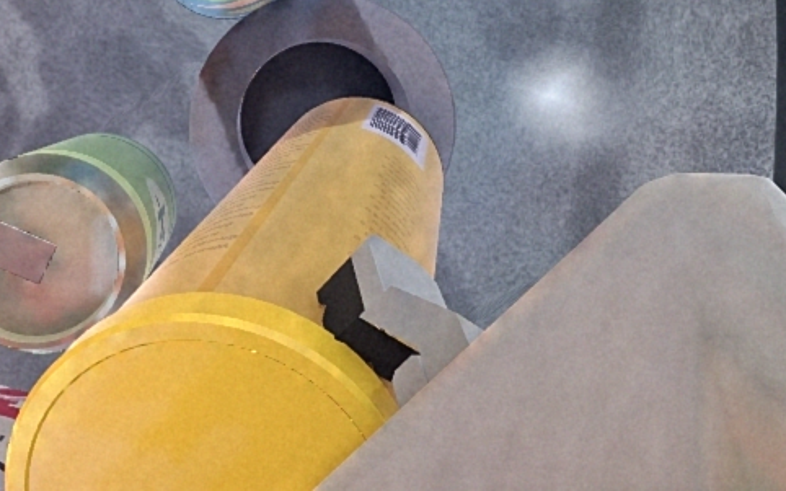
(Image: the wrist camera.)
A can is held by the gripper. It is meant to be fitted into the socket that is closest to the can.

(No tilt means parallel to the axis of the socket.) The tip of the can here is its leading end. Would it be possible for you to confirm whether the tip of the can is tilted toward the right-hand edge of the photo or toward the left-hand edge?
It is tilted toward the right-hand edge.
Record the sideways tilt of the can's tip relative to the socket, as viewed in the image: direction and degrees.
Right, 14°
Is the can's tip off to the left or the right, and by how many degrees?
The right, 14°
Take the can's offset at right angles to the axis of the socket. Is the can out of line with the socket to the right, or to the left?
right
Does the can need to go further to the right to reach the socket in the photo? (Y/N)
N
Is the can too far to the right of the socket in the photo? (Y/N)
Y
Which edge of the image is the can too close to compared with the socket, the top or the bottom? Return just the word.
bottom
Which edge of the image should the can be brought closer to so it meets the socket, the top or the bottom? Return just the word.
top
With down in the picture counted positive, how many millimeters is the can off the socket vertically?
21 mm
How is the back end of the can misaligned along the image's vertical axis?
Tilted down
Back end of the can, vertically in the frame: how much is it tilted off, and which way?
9°, down
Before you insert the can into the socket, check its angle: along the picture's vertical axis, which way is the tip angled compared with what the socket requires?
Up
